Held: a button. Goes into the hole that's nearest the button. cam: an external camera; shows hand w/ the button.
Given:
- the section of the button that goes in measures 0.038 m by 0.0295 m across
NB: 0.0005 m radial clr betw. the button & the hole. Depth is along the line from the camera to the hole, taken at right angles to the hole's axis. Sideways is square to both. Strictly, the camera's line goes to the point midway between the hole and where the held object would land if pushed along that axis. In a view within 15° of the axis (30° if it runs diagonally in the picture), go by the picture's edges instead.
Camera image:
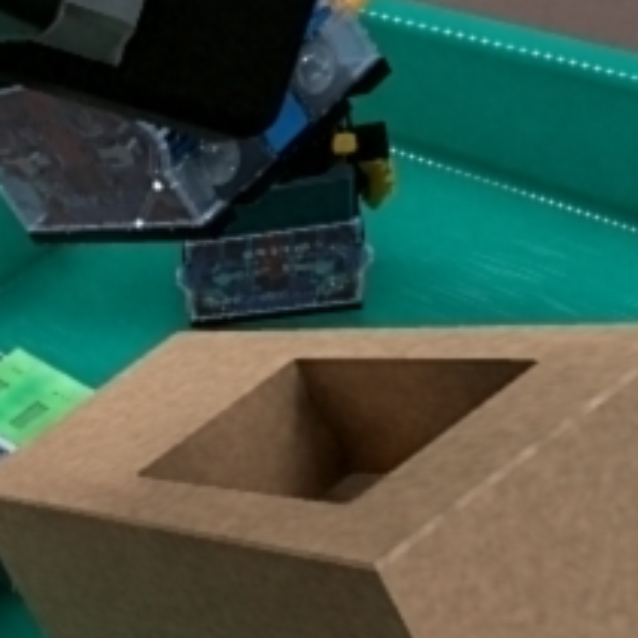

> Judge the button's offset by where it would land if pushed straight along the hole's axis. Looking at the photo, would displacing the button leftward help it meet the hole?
Yes
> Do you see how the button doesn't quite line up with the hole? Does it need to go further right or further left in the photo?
It needs to go further left.
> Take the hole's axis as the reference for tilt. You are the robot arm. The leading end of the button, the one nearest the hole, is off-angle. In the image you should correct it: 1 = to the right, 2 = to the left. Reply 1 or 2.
2
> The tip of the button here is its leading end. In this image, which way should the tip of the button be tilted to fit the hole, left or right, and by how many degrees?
Left, 5 degrees
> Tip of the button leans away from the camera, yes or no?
Yes
